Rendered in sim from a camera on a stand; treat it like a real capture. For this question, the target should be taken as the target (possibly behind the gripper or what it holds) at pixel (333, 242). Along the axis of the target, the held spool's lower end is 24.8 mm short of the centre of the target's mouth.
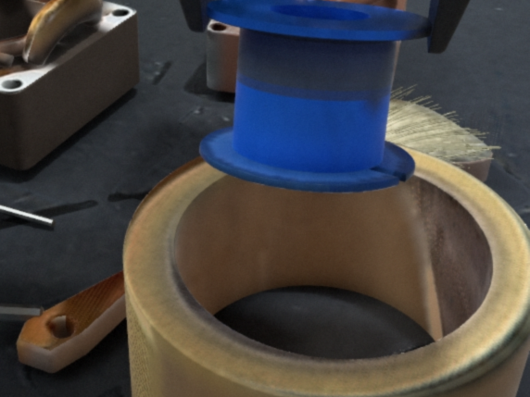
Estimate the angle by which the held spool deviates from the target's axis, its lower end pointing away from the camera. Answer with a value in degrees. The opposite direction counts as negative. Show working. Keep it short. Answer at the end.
If it were straight, the held spool would be seen about 57° from end-on
It's seen about 74° from end-on
Its tail end leans 74 - 57 = 17° away from the camera, so its lower end points toward the camera
Answer: -17
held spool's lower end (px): (306, 158)
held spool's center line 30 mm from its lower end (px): (318, 30)
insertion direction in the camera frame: [-0.02, 0.81, 0.59]
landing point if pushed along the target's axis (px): (299, 240)
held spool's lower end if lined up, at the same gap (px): (342, 160)
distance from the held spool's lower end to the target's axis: 8.6 mm
